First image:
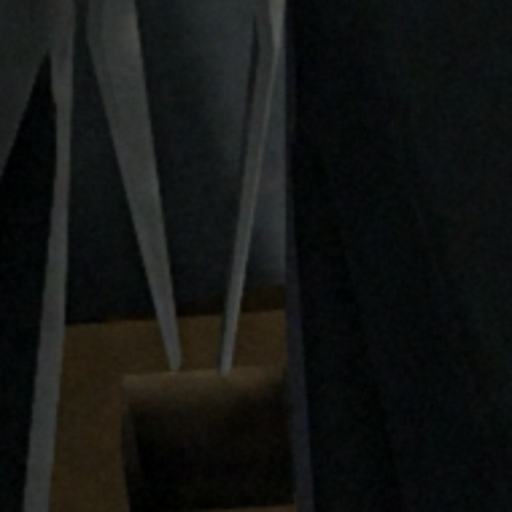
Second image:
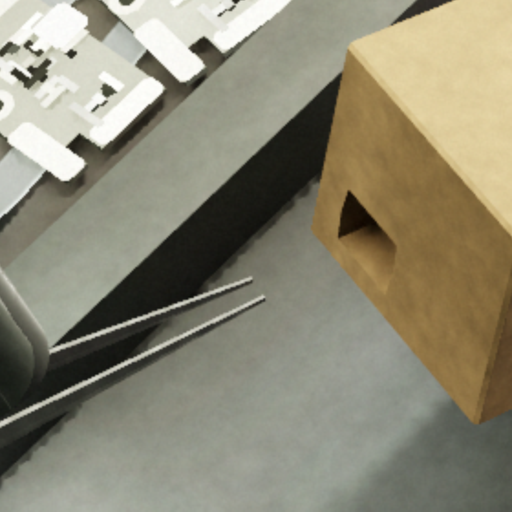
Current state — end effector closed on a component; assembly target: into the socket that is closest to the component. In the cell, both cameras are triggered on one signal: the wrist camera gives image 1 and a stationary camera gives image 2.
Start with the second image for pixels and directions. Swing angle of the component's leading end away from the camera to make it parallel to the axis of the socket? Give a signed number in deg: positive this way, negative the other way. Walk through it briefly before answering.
If it were straight, the component would be seen about 64° from end-on
It's seen about 68° from end-on
Its back end leans 68 - 64 = 4° away from the camera, so its leading end points toward the camera
=> 4
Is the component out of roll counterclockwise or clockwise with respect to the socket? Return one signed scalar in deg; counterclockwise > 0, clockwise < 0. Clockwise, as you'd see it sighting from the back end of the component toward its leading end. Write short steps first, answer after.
Across its leading end, its midline runs from [250, 276] to [266, 301]
Matched to the socket, that would run from [250, 278] to [266, 299]
So it's rolled about 9° clockwise
=> -9
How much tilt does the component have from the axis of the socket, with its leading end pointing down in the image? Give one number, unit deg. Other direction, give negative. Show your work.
Leading end at [258, 288]
30 mm back along its center line: [53, 381]
If it were straight, that would be at [58, 375]
The difference has a component of 4.0 px down in the image
At about 8.07 px/mm, that's 4.0 / 8.07 = 0.5 mm
Its back end leans asin(0.5 / 30) = 1° that way, so its leading end points up in the image
=> -1
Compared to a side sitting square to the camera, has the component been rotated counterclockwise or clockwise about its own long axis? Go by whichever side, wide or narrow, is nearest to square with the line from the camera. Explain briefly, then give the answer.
Across its leading end, its midline runs from [250, 276] to [266, 301]
Square to the camera, that would run from [251, 274] to [264, 303]
So it's rolled about 23° counterclockwise
=> counterclockwise
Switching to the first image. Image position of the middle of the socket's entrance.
[208, 439]
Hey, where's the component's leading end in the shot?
[199, 365]
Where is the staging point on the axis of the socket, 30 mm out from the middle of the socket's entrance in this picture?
[192, 298]
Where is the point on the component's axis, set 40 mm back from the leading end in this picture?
[193, 69]
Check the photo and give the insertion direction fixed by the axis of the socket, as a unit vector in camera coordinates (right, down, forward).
[0.08, 0.38, 0.92]
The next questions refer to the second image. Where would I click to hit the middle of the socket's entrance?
[366, 241]
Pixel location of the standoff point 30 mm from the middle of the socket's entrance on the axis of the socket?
[172, 325]
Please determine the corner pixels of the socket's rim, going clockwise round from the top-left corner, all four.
[346, 186], [398, 247], [387, 297], [336, 236]
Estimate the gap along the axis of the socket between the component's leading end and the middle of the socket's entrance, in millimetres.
17.0 mm
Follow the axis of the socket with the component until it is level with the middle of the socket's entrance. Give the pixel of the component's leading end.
[367, 241]
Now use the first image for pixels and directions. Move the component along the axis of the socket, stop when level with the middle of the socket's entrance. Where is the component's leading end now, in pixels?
[207, 440]
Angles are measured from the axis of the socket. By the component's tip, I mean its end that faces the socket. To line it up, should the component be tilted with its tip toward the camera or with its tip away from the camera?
Tilt it 4° with its tip away from the camera.
